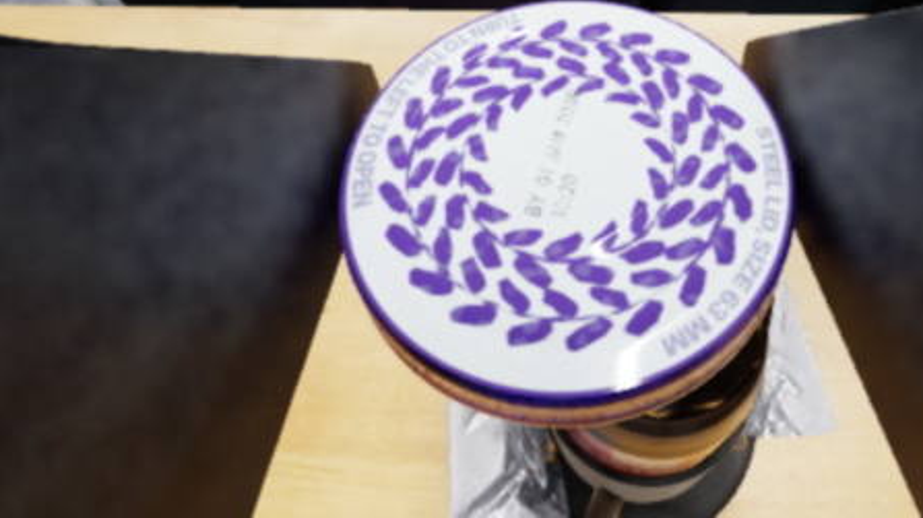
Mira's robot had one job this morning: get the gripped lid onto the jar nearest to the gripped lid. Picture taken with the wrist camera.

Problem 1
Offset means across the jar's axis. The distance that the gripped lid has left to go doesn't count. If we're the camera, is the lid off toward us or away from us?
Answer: toward us
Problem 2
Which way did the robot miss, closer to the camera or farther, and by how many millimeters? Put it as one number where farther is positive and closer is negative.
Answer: -14.4 mm
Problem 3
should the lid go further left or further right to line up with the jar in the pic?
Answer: further right
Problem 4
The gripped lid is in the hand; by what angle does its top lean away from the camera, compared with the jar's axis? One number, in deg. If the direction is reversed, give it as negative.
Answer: 1
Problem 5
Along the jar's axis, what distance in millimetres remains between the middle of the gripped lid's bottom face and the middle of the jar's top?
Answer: 79.5 mm
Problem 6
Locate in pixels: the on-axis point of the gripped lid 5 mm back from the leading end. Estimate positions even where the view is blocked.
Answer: [568, 168]
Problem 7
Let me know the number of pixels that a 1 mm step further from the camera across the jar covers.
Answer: 3.7
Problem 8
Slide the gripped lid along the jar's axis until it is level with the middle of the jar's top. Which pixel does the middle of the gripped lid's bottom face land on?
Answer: [580, 330]
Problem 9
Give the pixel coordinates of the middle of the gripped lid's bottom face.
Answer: [569, 184]
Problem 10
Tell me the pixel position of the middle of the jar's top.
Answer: [661, 286]
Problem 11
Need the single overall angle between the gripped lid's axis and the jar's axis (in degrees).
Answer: 1 deg
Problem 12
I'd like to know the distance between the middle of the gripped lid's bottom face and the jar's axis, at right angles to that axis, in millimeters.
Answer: 24.7 mm
